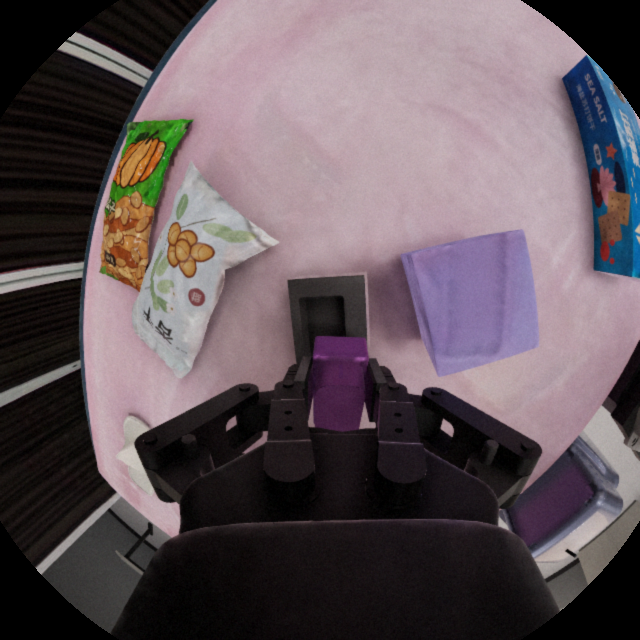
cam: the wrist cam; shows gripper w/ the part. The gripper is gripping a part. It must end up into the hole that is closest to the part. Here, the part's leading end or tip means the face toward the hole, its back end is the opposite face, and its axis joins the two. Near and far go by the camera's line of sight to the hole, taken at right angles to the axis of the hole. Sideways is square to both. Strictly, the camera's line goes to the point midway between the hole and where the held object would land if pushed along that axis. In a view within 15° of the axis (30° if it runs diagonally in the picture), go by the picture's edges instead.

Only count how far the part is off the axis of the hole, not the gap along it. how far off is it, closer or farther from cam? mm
farther, 10 mm
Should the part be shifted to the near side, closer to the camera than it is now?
Yes
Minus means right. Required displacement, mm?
19 mm
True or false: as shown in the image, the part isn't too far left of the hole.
True
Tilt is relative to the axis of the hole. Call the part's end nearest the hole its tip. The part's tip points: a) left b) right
a
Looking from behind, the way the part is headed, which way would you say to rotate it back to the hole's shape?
Counterclockwise.
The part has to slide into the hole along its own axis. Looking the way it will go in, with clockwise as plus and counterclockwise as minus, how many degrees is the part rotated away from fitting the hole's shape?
+8°
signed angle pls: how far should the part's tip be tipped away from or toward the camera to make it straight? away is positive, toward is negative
+12°
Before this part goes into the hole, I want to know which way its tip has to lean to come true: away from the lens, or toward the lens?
Away from the lens
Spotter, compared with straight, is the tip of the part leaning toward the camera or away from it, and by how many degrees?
Toward the camera, 12°
